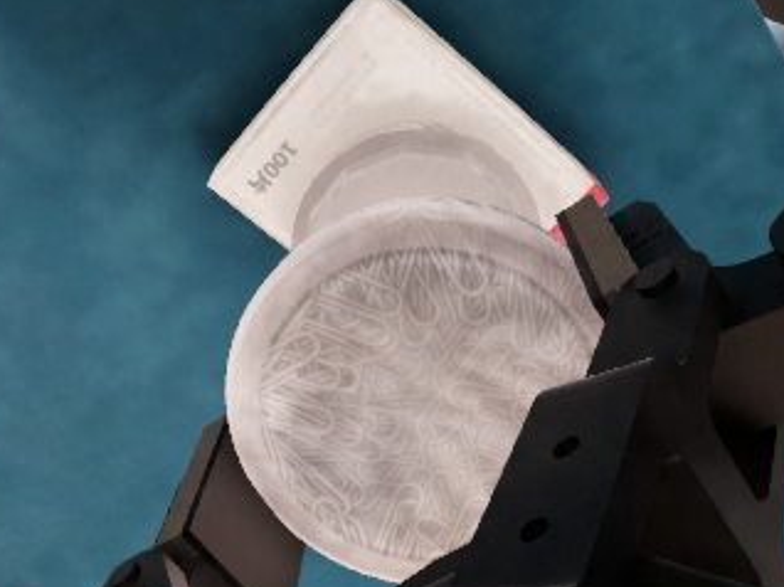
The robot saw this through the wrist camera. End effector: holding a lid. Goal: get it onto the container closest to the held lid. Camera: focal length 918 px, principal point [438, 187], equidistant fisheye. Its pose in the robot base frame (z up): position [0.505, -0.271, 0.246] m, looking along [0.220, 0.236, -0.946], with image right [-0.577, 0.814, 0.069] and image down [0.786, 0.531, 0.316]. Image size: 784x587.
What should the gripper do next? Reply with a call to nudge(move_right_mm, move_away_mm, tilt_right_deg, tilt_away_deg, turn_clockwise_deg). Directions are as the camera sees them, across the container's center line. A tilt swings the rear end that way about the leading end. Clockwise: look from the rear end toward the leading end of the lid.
nudge(0.3, 11.1, 6, 9, 0)
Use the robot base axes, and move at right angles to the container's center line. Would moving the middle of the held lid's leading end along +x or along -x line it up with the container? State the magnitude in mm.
+x, 8.1 mm
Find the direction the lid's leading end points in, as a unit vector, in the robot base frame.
[0.05, 0.18, -0.98]
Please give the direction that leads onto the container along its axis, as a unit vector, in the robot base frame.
[0.00, 0.00, -1.00]
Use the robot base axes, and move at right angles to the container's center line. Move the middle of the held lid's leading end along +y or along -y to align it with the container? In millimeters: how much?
+y, 7.6 mm
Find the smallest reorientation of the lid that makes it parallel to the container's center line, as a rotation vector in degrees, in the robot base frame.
[-11, 3, 0]
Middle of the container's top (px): [419, 265]
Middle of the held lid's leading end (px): [433, 391]
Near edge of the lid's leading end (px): [413, 196]
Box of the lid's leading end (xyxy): [240, 196, 631, 557]
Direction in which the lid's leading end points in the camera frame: [0.05, -0.18, 0.98]
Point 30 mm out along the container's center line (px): [426, 322]
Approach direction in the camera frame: [-0.07, -0.32, 0.95]
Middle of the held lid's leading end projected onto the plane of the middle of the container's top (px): [412, 221]
